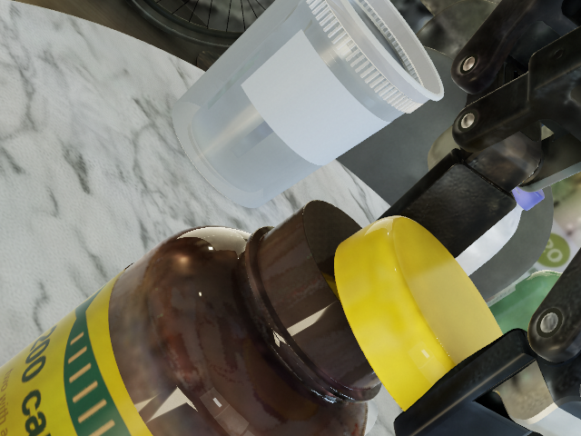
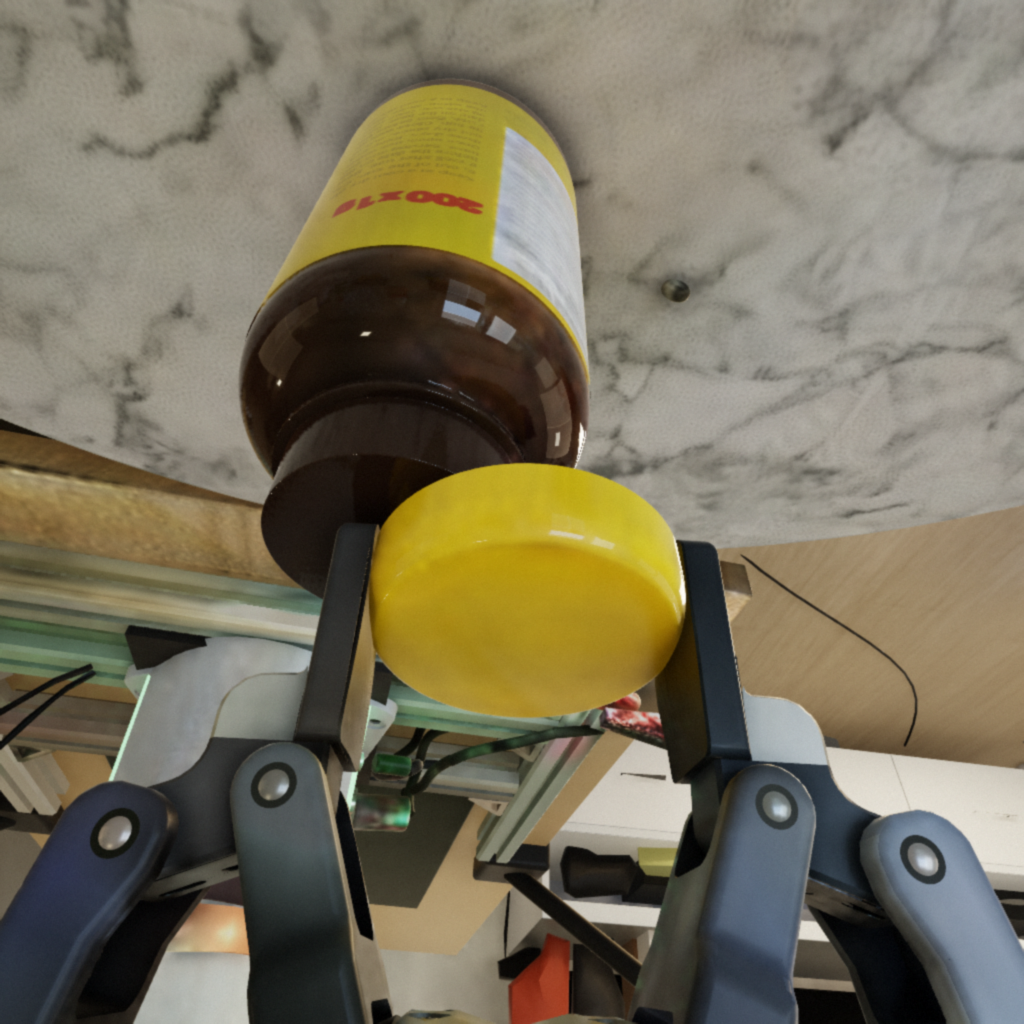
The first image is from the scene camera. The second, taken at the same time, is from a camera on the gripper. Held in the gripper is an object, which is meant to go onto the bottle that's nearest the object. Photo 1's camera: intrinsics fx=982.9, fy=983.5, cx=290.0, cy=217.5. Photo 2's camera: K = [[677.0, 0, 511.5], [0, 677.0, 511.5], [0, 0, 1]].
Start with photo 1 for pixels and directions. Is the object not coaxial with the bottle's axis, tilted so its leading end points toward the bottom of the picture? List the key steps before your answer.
Leading end at [406, 342]
10 mm back along its center line: [441, 321]
If it were straight, that would be at [440, 320]
The difference has a component of 1.6 px toward the bottom of the picture
At about 4.35 px/mm, that's 1.6 / 4.35 = 0.4 mm
Its tail end leans asin(0.4 / 10) = 2° that way, so its leading end points toward the top of the picture
Answer: No
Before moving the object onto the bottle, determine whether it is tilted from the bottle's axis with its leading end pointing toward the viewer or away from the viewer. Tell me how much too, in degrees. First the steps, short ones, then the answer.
If it were straight, the object would be seen about 70° from end-on
It's seen about 71° from end-on
Its tail end leans 71 - 70 = 1° away from the viewer, so its leading end points toward the viewer
Answer: Toward, 1°
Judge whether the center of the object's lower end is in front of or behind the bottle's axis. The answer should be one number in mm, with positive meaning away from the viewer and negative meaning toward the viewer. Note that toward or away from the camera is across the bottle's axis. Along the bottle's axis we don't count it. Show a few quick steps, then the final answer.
Photo 1: leading end at [406, 342], bottle at [365, 277]
Photo 2: leading end at [524, 576], bottle at [390, 548]
Let g be the gap along the axis, d the offset away from photo 1's camera, and s the offset downward in photo 1
s ≈ 18.8 mm
In photo 1 it looks -0.8 mm out along the axis: 0.94 g + 0.34 d - 0.01 s = -0.8
In photo 2 it looks 25.3 mm across the axis (right is positive): -0.85 d + 0.52 s = 25.3
Solving: g = 6.0 mm, d = -18.3 mm
Answer: -18.3
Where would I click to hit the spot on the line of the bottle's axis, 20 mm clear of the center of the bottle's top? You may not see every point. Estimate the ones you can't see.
[427, 234]
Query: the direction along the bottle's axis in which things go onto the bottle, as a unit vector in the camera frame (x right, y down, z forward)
[-0.74, 0.56, 0.37]
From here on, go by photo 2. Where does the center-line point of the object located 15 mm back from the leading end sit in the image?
[524, 644]
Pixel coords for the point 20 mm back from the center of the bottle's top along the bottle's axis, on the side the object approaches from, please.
[372, 637]
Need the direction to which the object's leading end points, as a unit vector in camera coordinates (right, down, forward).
[0.02, -0.71, 0.71]
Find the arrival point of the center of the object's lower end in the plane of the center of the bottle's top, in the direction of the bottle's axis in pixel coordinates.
[525, 551]
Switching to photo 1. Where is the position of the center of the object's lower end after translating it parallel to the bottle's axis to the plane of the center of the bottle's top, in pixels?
[387, 354]
